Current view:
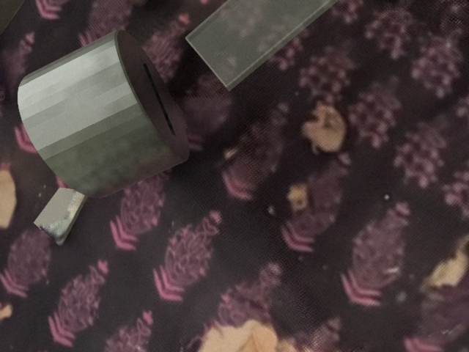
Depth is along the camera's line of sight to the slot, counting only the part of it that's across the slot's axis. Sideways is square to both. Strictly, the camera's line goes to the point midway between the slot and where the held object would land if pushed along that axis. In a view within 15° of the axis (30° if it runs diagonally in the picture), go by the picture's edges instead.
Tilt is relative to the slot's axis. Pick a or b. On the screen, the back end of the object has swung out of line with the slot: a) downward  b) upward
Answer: b

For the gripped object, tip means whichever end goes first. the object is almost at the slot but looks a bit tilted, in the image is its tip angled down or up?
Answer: its tip is angled down.

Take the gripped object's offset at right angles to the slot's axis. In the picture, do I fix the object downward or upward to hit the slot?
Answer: Fix it downward in the picture.

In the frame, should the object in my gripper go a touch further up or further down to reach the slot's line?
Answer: down
